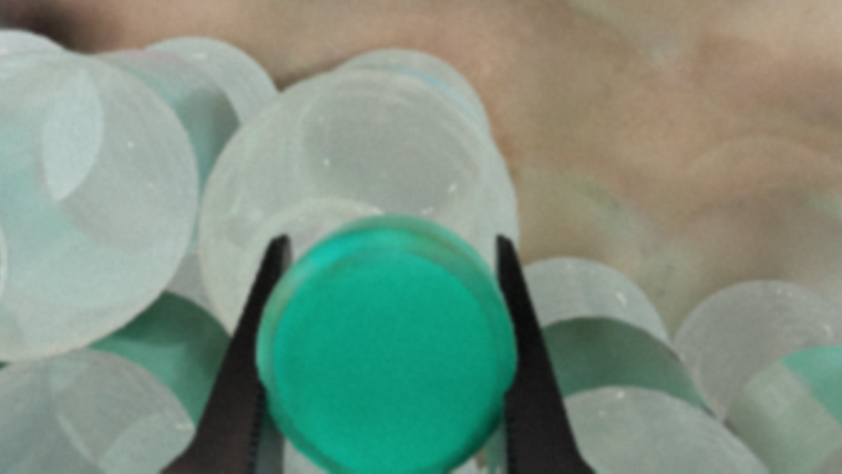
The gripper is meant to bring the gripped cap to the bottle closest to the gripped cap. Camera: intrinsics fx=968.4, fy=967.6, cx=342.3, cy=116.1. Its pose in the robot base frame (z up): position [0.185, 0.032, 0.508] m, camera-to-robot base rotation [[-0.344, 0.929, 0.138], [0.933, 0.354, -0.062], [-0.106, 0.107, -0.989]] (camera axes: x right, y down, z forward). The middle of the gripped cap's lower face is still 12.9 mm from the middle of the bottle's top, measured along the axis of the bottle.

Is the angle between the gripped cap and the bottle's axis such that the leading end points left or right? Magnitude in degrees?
Right, 2°
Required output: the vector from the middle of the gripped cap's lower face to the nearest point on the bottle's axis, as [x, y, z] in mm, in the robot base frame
[7.8, -9.5, 0.0]
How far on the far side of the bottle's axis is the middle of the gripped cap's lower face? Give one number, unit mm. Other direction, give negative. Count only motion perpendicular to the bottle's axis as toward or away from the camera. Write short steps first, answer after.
Leading end at (392, 329), bottle at (318, 324)
Gap along the axis ≈ 12.9 mm
Pushed straight on, it lands at (397, 300)
Its miss has a component of 46.1 px to the near side
Scale that way ≈ 6.57 px/mm
Offset = 46.1 / 6.57 = 7.0 mm
=> -7.0
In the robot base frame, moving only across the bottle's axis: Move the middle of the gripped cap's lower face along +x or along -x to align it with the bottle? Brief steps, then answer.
Move right ≈ -10.0 mm, along [-0.08, 1.00, 0.00]
Move to the far side ≈ 7.0 mm, along [1.00, 0.08, 0.00]
x: -10.0 × -0.08 + 7.0 × 1.0 = 7.8 mm
=> +x
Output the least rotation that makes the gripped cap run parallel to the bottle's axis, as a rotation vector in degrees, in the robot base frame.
[-2, 6, 0]
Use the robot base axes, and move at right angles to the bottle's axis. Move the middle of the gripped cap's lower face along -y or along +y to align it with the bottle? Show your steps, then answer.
Move right ≈ -10.0 mm, along [-0.08, 1.00, 0.00]
Move to the far side ≈ 7.0 mm, along [1.00, 0.08, 0.00]
y: -10.0 × 1.0 + 7.0 × 0.08 = -9.4 mm
=> -y
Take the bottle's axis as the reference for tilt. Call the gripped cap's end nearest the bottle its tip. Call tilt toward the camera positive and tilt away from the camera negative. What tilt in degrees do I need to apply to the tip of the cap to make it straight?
+6°
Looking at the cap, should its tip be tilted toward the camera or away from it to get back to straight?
toward
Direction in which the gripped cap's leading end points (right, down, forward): [0.11, 0.01, 0.99]
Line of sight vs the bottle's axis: 20°
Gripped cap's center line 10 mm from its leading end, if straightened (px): (387, 356)
